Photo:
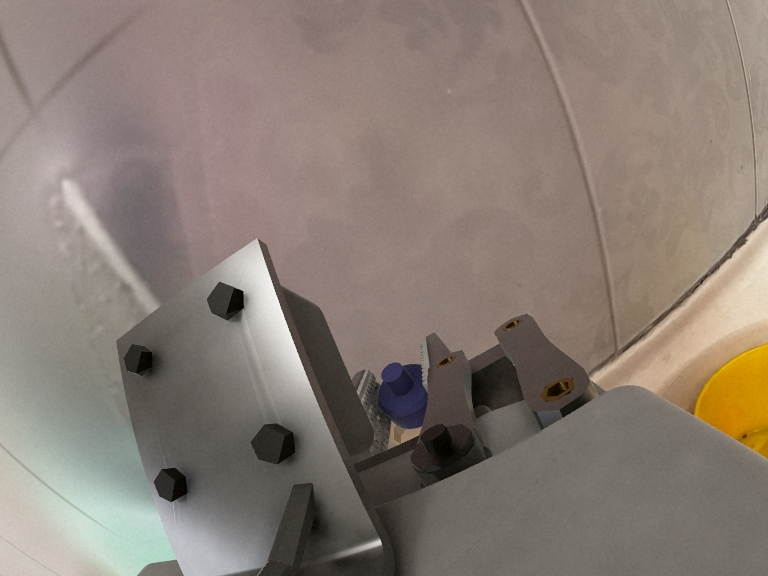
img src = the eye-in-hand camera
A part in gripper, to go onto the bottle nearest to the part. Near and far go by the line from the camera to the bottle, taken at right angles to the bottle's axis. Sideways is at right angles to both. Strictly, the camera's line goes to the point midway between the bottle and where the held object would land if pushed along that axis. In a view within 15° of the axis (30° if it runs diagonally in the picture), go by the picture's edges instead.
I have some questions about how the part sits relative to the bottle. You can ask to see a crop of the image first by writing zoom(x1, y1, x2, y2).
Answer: zoom(350, 340, 480, 470)
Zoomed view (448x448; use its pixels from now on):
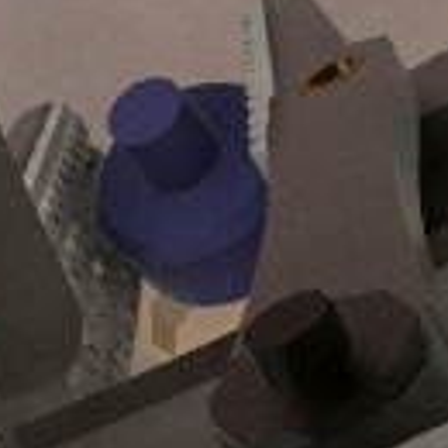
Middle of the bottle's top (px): [209, 304]
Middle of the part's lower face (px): [228, 215]
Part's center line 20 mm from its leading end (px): [152, 121]
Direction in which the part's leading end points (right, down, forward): [0.47, 0.71, 0.53]
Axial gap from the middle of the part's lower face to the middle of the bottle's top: 8.5 mm
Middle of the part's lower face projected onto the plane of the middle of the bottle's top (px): [257, 254]
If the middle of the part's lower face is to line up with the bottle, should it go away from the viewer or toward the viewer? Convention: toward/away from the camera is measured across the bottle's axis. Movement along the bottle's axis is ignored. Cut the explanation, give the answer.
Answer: Toward
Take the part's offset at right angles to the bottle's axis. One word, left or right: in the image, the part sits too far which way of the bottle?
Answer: right
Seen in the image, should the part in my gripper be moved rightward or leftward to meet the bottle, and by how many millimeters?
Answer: Leftward, 8.4 mm
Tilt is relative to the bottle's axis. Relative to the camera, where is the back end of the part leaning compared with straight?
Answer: Toward the camera
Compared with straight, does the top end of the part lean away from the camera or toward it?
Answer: toward
